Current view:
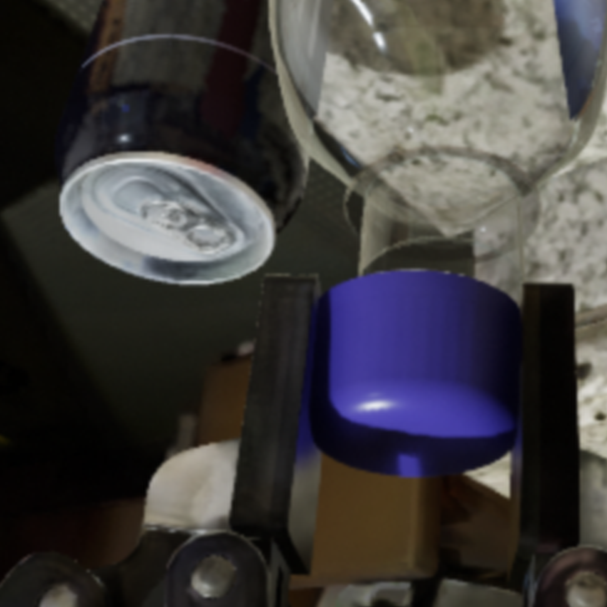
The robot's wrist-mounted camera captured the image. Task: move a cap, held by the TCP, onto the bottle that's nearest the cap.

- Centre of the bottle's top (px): (442, 288)
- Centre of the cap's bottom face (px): (416, 321)
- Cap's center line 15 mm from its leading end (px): (414, 417)
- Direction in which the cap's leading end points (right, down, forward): [0.06, -0.84, 0.55]
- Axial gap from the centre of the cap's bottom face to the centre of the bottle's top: 6.6 mm
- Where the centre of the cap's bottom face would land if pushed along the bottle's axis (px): (418, 283)
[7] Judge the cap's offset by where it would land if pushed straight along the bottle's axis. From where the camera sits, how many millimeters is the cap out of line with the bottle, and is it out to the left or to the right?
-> 3.6 mm, to the left
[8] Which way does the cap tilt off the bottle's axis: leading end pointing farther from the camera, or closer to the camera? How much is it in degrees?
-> 1° closer
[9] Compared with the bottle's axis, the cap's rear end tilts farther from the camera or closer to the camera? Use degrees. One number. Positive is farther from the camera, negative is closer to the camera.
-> 1
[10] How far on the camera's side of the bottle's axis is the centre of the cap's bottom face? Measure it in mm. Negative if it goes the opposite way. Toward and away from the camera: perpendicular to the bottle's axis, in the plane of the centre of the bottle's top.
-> 1.4
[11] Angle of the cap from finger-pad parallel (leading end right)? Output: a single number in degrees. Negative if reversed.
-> -1
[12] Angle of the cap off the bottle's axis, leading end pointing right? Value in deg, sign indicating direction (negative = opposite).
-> -1
